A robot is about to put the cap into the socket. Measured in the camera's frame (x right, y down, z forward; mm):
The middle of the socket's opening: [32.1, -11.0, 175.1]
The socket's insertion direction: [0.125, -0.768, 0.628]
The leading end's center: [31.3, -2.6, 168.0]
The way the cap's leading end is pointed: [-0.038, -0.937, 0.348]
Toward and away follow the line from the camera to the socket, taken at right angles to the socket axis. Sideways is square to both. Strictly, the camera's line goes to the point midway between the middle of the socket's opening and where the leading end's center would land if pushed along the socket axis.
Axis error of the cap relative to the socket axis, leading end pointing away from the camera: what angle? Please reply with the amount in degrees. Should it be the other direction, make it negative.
-20
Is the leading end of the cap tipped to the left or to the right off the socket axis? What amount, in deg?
6 degrees left
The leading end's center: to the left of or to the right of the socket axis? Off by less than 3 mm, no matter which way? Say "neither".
neither
